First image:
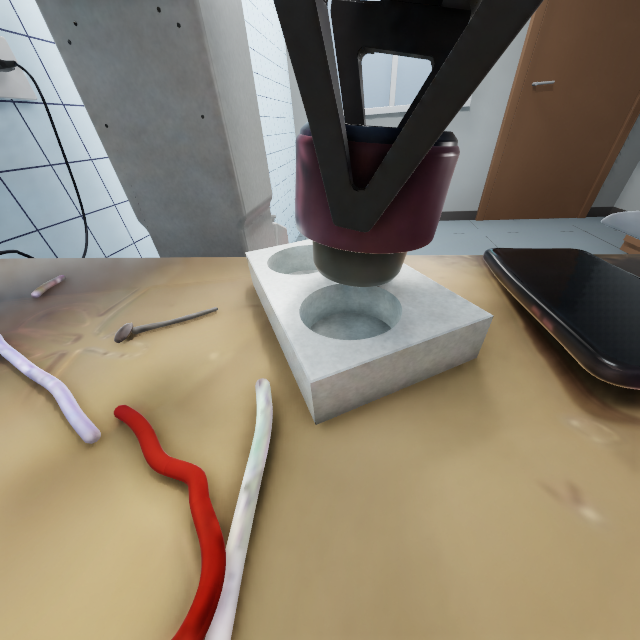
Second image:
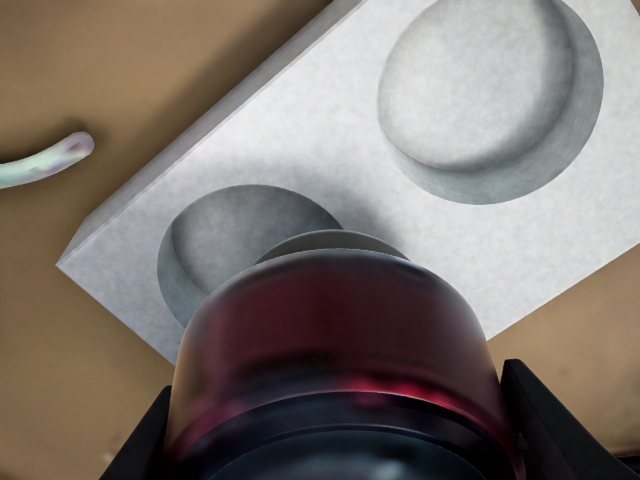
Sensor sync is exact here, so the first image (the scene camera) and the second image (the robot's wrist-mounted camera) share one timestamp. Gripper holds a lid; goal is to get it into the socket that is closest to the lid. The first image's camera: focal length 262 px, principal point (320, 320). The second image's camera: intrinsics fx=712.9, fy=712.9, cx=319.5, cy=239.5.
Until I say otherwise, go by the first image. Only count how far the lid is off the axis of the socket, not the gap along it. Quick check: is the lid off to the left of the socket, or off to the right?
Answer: It's off to the right.

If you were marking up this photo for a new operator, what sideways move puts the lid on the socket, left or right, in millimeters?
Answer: Left, 3.0 mm

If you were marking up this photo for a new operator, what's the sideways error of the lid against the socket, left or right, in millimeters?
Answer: Right, 3.0 mm

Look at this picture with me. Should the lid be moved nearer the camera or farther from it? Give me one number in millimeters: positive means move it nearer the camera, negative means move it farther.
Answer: +19.5 mm

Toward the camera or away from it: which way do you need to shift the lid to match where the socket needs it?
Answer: Toward

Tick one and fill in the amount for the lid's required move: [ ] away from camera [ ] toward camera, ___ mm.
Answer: Toward camera, 19.5 mm

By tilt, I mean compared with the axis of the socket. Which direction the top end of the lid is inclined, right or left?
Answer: It is inclined to the right.

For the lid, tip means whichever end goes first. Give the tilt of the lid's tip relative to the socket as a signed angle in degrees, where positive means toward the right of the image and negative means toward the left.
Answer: -7°

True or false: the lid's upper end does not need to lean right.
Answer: true
